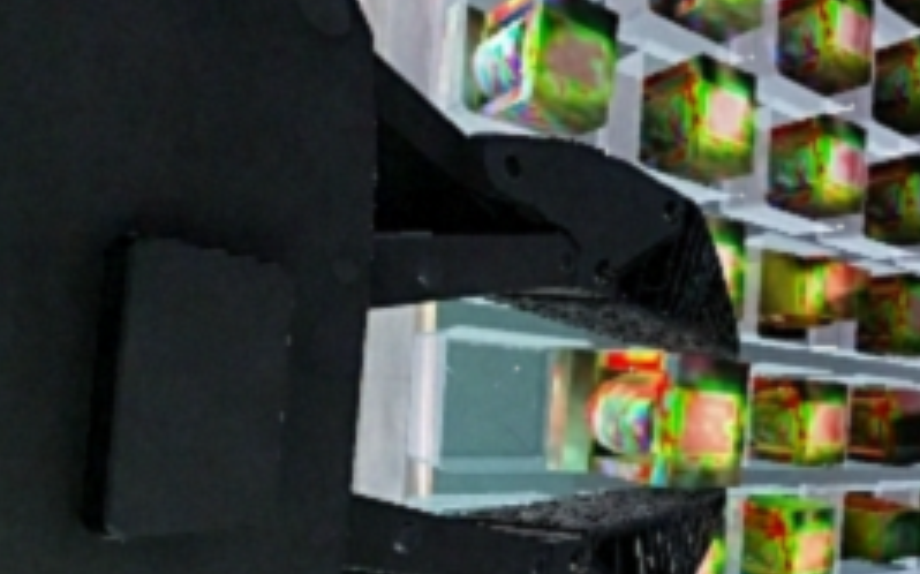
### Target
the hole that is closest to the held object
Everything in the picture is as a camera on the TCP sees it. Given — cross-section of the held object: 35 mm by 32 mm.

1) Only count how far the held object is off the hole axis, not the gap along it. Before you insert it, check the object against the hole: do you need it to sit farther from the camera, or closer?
Closer
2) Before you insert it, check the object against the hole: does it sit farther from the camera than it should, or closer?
Farther
